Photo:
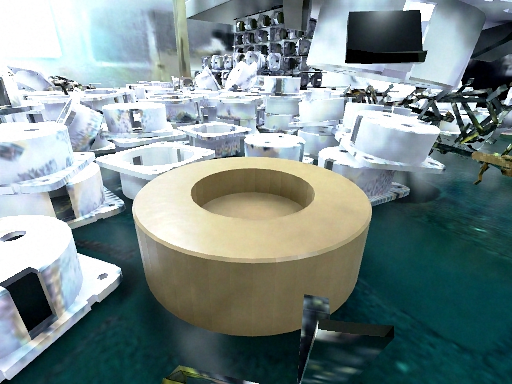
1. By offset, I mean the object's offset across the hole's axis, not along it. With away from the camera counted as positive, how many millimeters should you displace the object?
-8.4 mm
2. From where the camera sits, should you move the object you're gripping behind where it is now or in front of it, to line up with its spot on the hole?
In front
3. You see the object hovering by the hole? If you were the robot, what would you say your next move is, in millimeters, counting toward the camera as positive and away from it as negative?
+8.4 mm
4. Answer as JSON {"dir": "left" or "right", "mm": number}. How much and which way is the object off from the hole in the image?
{"dir": "right", "mm": 34.8}
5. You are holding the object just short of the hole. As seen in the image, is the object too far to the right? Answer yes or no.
Yes
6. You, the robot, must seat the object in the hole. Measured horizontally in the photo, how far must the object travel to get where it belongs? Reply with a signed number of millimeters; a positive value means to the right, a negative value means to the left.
-34.8 mm
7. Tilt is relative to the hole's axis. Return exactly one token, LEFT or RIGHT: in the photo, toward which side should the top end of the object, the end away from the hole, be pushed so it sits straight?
LEFT
